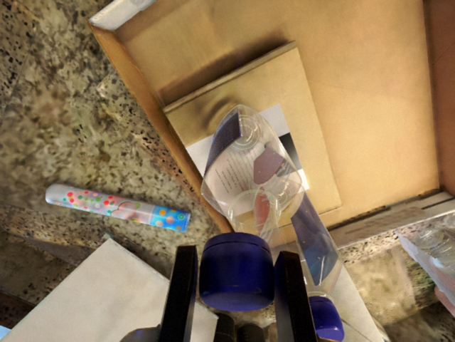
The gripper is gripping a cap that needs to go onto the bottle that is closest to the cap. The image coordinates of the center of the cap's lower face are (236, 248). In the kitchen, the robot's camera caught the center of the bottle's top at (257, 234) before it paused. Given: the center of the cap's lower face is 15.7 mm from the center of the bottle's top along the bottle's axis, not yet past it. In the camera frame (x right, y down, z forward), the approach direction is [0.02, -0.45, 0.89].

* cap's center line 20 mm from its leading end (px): (236, 297)
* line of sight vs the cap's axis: 64 degrees
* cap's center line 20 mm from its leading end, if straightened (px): (237, 289)

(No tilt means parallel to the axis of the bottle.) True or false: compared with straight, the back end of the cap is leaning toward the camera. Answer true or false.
false

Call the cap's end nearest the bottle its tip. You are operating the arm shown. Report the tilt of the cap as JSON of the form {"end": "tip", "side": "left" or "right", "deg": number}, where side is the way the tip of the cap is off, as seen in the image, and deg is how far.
{"end": "tip", "side": "right", "deg": 3}

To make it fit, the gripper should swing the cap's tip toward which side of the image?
Left

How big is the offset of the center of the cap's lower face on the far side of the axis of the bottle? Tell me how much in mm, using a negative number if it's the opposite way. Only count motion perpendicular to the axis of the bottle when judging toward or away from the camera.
-7.6

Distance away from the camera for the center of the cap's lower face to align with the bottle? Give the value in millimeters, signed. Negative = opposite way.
7.6
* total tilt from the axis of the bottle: 18 degrees
